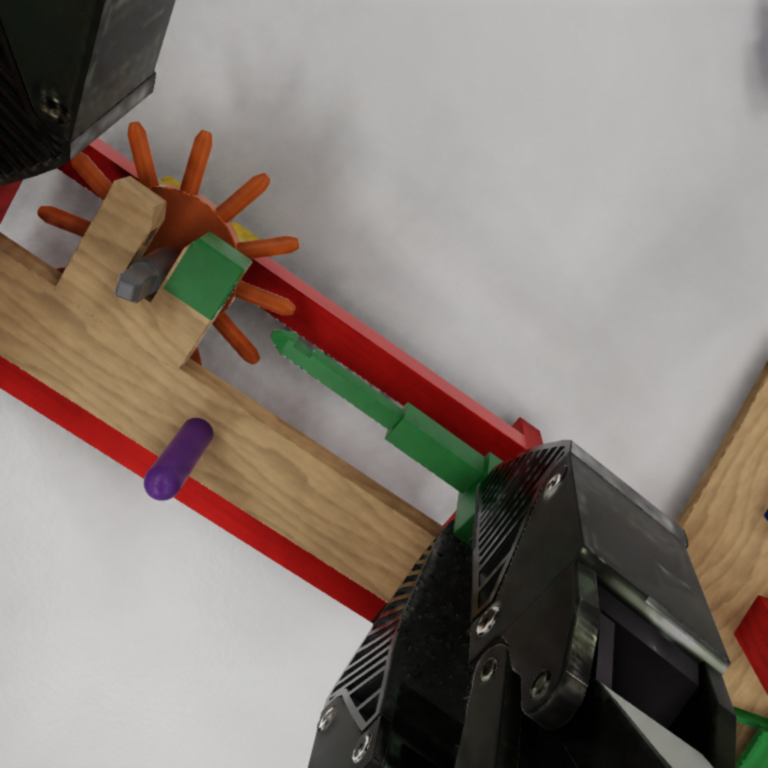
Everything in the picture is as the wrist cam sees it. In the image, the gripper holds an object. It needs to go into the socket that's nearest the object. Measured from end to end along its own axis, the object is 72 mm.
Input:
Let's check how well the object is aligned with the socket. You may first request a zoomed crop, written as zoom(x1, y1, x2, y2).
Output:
zoom(190, 270, 390, 470)
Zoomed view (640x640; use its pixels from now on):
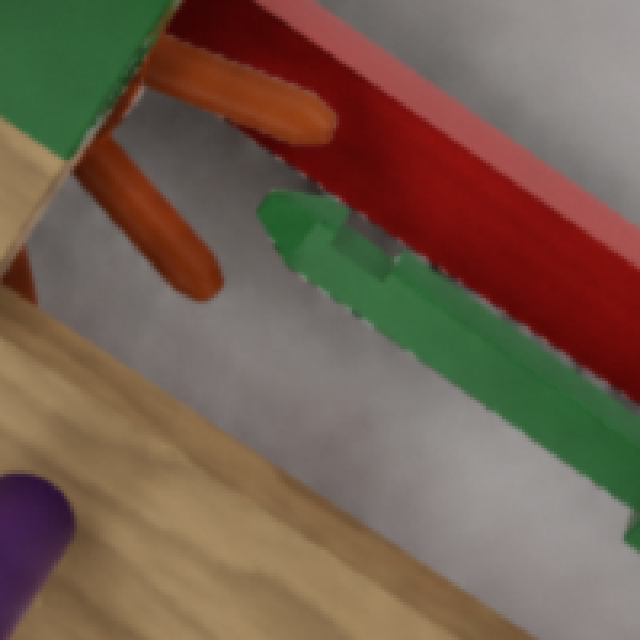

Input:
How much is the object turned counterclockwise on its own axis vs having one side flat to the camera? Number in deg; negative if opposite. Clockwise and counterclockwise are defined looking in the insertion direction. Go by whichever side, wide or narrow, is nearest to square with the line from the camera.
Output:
29

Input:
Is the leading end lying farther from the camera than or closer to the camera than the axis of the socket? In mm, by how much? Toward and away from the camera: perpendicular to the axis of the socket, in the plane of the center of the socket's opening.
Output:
Unclear from this view: somewhere between 17.0 mm closer and 1.0 mm farther. A closer look or another angle would help.

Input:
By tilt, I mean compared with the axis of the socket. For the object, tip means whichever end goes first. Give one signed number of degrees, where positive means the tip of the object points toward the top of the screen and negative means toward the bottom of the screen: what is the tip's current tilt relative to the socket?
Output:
2

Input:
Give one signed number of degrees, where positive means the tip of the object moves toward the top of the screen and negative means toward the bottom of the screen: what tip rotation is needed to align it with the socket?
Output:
-2

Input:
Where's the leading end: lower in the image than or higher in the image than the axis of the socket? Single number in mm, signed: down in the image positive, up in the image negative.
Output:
1.8

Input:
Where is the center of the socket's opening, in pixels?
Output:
[126, 77]

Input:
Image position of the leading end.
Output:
[264, 199]

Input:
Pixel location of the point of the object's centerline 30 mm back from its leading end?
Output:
[593, 433]

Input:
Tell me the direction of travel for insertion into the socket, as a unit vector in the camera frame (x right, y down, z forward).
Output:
[-0.82, -0.55, -0.16]

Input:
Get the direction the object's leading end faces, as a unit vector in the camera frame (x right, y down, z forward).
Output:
[-0.80, -0.58, -0.15]

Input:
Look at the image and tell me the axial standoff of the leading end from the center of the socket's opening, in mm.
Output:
13.2 mm

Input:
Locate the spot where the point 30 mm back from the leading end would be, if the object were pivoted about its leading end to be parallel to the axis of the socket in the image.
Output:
[599, 423]

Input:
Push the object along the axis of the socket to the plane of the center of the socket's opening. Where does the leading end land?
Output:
[110, 97]

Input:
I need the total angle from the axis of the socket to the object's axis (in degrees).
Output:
2°
